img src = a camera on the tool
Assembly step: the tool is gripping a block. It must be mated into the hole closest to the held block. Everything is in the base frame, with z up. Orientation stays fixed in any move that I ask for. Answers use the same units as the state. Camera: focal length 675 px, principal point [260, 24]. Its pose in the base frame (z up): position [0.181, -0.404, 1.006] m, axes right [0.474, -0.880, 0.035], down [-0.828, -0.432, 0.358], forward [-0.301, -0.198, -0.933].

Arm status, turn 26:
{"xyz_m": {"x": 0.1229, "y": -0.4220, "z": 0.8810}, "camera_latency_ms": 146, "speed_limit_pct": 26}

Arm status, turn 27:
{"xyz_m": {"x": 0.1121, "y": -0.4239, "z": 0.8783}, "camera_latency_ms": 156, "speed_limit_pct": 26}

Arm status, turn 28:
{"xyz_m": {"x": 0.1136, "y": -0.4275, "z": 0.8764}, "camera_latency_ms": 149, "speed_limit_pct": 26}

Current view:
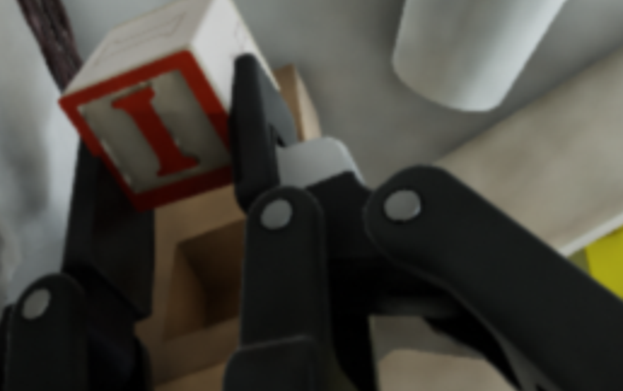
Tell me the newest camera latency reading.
149 ms
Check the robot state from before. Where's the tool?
{"x": 0.1136, "y": -0.4275, "z": 0.8764}
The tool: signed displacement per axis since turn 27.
{"x": 0.0015, "y": -0.0036, "z": -0.0019}
